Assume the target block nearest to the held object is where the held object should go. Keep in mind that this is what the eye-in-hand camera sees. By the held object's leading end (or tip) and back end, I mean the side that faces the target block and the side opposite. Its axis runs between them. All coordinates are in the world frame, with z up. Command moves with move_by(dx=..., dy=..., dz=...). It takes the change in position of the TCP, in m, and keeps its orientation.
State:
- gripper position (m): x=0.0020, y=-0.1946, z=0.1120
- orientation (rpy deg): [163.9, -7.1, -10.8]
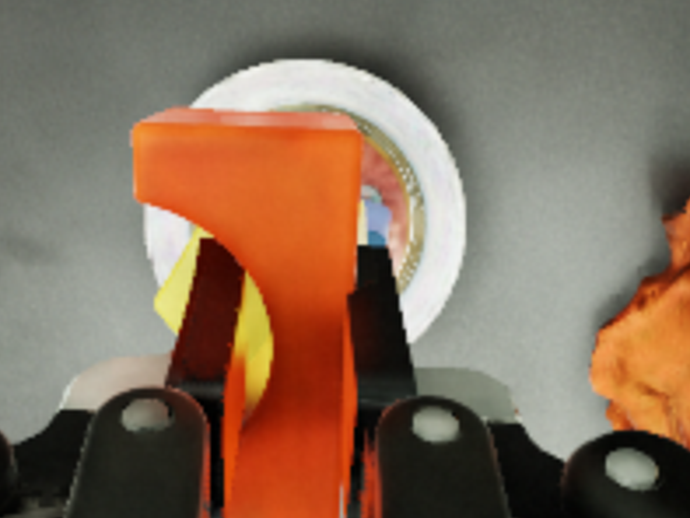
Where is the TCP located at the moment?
x=0.0020, y=-0.1946, z=0.1120
